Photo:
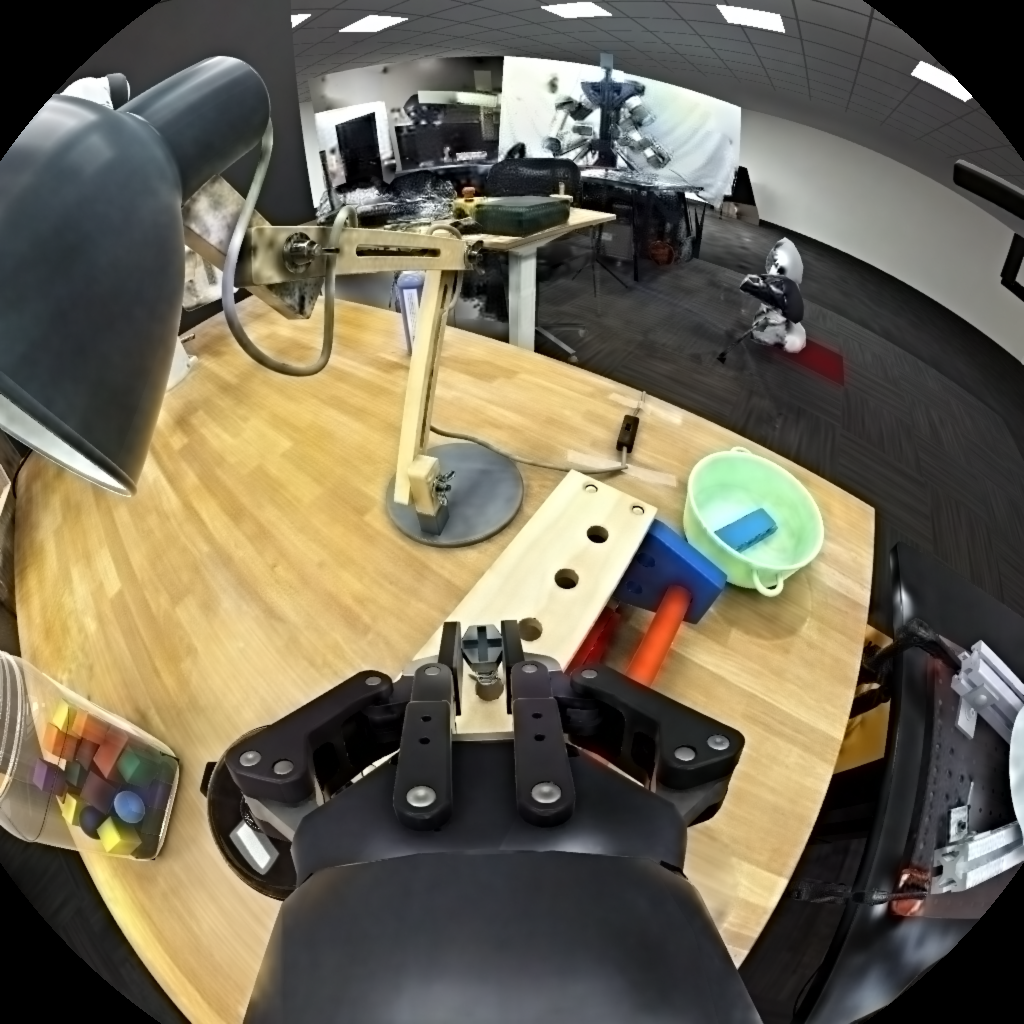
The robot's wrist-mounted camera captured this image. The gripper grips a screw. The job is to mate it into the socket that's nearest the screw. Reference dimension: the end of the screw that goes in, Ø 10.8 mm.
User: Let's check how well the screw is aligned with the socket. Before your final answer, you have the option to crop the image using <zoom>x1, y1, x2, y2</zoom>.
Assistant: <zoom>440, 610, 540, 710</zoom>
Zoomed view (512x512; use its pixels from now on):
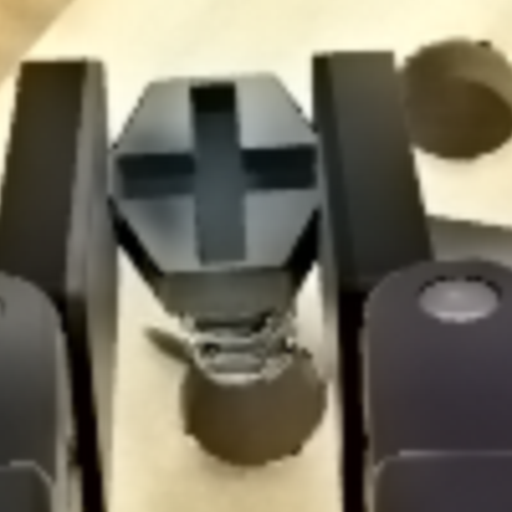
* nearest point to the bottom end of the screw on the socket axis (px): (249, 388)
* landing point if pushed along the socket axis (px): (246, 365)
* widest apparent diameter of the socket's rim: 143 px
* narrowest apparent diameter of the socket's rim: 133 px
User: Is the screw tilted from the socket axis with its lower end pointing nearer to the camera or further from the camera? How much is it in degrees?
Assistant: further, 1 degree
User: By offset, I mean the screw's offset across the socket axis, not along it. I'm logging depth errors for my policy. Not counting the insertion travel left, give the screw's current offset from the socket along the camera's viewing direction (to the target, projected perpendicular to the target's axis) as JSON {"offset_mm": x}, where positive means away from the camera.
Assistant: {"offset_mm": 3.5}
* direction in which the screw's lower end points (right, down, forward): [-0.01, 0.63, 0.78]
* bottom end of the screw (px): (244, 356)
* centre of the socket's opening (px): (251, 398)
